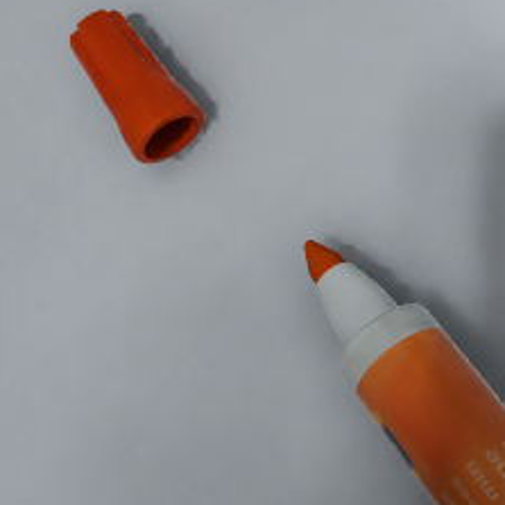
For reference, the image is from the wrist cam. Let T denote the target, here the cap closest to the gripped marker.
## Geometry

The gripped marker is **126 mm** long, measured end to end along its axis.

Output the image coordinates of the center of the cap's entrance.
(171, 137)

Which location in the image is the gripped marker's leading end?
(306, 241)

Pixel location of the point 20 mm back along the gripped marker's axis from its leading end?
(375, 331)

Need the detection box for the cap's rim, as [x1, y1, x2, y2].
[144, 116, 197, 158]

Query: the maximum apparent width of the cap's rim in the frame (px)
63

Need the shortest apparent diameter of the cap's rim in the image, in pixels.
28

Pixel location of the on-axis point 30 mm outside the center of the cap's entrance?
(263, 269)

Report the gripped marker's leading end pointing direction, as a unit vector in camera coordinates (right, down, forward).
[-0.49, -0.65, 0.58]

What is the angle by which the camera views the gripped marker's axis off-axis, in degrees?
60

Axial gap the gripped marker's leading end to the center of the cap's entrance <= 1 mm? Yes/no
no

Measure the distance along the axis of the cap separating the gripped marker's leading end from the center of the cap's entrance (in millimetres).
31

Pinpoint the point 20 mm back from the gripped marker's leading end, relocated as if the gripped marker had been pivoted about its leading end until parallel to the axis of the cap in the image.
(378, 339)

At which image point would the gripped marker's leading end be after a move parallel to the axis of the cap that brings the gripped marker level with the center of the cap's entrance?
(206, 104)

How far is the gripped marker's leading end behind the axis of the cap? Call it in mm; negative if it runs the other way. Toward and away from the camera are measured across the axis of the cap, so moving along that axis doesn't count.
-3

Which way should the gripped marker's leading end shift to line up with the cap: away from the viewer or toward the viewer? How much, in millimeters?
3 mm away

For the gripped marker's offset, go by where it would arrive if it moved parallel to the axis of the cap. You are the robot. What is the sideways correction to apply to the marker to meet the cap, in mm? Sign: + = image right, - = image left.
-8 mm

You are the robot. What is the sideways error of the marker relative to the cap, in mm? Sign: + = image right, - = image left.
+8 mm

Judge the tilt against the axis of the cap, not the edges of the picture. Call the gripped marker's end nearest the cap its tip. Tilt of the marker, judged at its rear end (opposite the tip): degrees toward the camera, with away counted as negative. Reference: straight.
12°

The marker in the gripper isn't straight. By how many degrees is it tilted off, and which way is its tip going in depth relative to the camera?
12°, tip away from the camera

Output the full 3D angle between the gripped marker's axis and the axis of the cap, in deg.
12
